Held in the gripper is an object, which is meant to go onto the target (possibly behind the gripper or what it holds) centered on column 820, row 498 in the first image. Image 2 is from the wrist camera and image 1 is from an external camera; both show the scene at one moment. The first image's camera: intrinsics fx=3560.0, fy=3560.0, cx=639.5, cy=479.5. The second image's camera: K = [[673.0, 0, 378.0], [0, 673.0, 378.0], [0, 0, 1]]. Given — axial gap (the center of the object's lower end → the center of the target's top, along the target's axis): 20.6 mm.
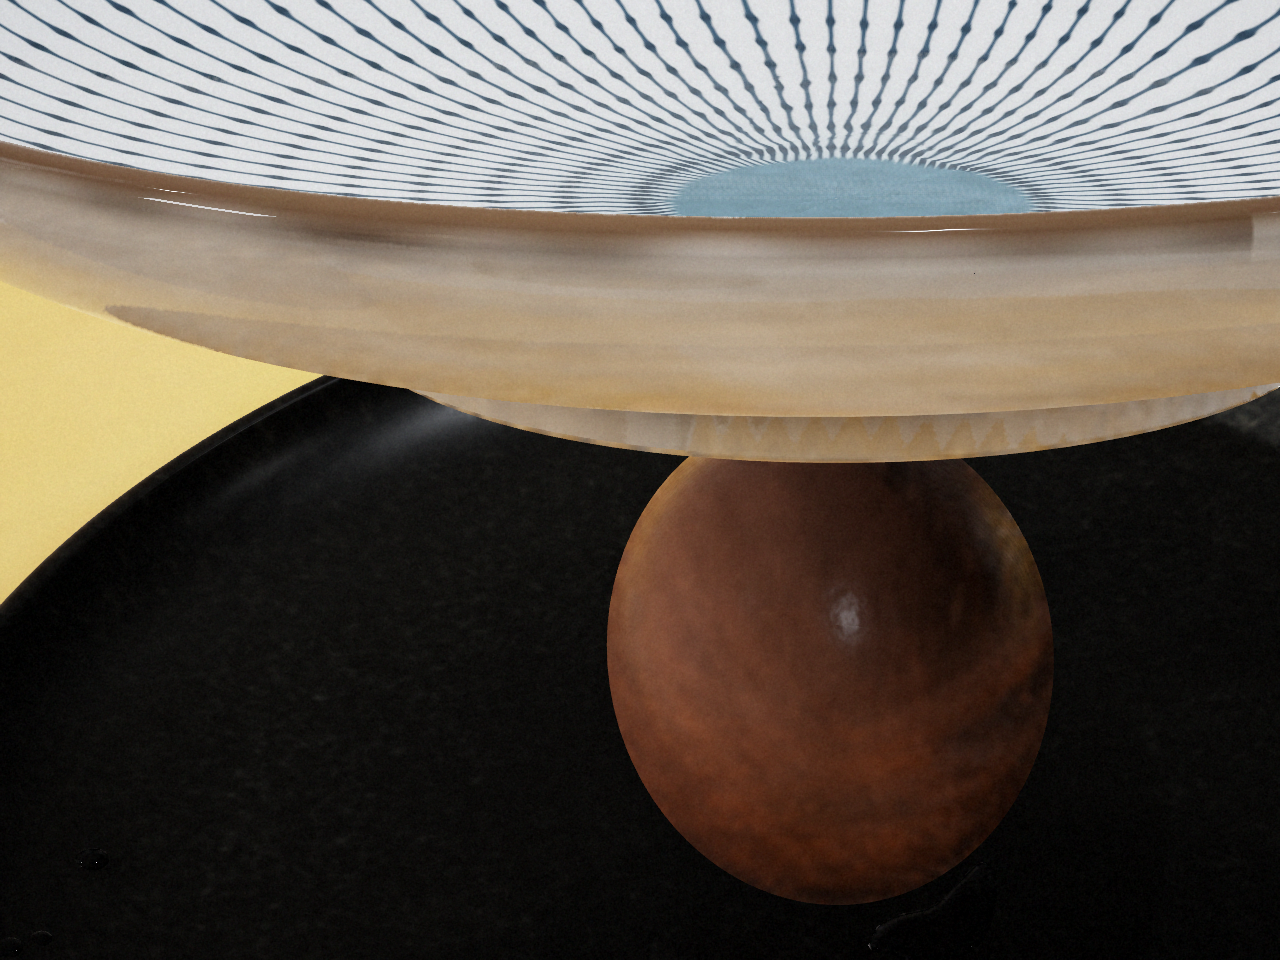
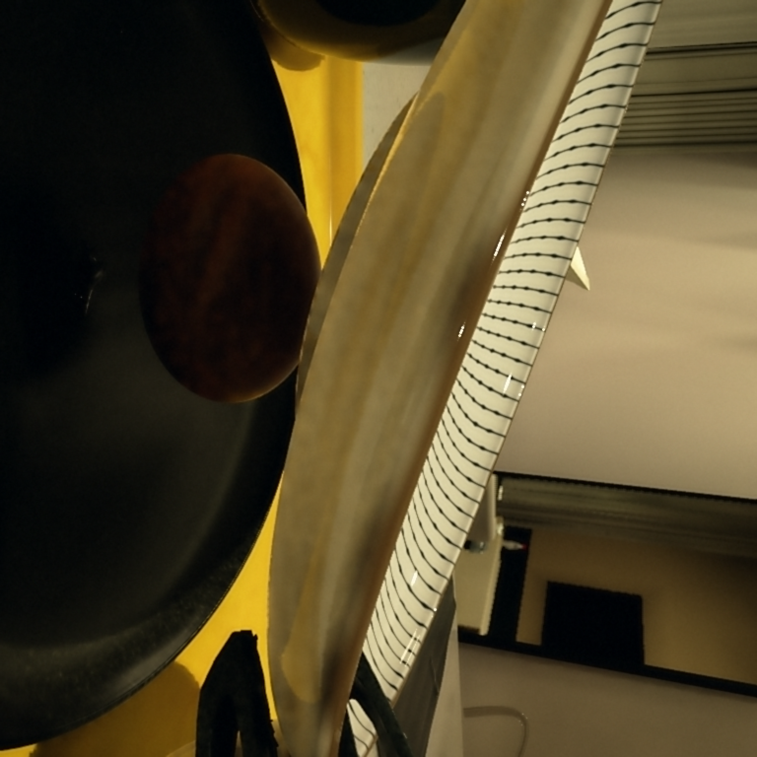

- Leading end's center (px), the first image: [834, 307]
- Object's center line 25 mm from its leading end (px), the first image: [841, 27]
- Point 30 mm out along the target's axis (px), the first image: [806, 218]
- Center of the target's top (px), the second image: [308, 275]
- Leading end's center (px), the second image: [392, 280]
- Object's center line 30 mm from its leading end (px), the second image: [522, 326]
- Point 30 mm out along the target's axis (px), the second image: [435, 279]
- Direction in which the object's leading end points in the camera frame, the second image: [-0.91, -0.35, 0.24]
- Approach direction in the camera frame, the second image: [-0.95, -0.07, 0.29]
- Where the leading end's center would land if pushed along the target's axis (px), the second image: [305, 278]
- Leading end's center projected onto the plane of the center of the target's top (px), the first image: [842, 496]

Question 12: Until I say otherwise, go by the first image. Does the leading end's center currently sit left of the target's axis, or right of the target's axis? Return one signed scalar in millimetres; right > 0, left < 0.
2.1

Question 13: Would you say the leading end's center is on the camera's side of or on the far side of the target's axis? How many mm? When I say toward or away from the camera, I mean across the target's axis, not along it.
Far side, 0.2 mm

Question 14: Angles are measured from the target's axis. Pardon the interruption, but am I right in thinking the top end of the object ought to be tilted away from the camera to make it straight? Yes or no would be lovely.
No

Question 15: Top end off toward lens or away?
away

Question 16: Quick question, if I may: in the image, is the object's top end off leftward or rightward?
It is off 4° rightward.

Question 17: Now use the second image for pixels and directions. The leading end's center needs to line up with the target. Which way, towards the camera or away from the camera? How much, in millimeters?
Away, 2.0 mm

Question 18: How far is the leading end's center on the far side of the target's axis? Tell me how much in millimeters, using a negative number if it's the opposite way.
-2.0
